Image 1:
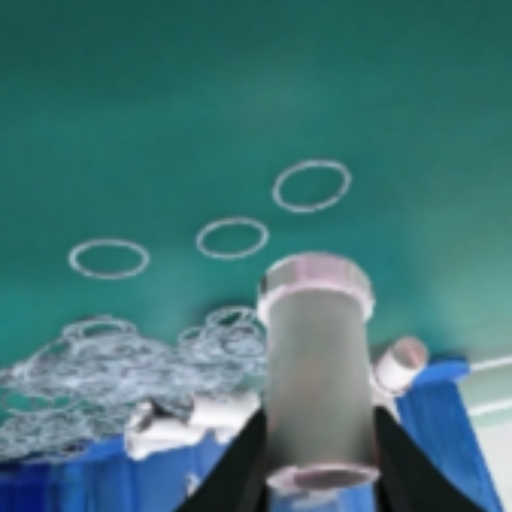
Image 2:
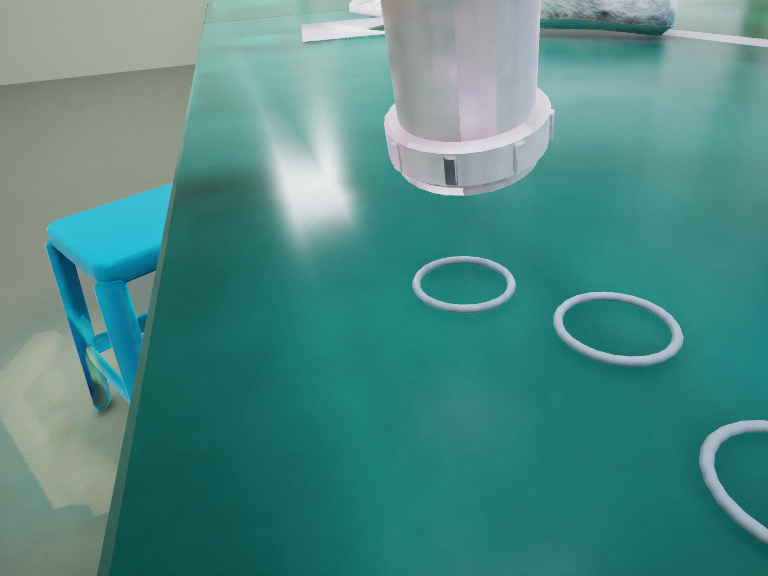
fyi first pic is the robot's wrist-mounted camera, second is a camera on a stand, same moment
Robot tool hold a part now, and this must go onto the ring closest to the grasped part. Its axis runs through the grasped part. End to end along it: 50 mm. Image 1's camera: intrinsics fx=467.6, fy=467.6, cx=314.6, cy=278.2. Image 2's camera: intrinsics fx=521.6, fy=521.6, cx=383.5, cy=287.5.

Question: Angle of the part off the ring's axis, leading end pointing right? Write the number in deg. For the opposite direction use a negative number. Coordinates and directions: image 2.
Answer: 3
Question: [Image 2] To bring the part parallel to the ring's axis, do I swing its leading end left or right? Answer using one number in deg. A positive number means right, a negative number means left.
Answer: -3
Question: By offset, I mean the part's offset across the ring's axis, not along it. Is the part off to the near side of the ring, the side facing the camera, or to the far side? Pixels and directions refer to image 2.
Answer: near
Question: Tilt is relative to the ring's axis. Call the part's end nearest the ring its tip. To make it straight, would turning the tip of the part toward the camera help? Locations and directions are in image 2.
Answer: Yes
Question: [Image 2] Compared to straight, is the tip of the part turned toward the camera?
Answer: No
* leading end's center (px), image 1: [313, 280]
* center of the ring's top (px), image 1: [311, 188]
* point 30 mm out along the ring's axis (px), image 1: [334, 275]
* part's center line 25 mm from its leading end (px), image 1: [317, 367]
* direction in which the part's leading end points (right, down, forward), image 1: [-0.04, -0.83, 0.56]
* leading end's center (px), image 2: [467, 158]
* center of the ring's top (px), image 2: [463, 279]
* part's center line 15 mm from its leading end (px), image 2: [463, 83]
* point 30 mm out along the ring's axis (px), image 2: [465, 155]
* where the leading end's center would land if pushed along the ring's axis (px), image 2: [465, 294]
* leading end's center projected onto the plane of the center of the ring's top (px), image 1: [291, 187]
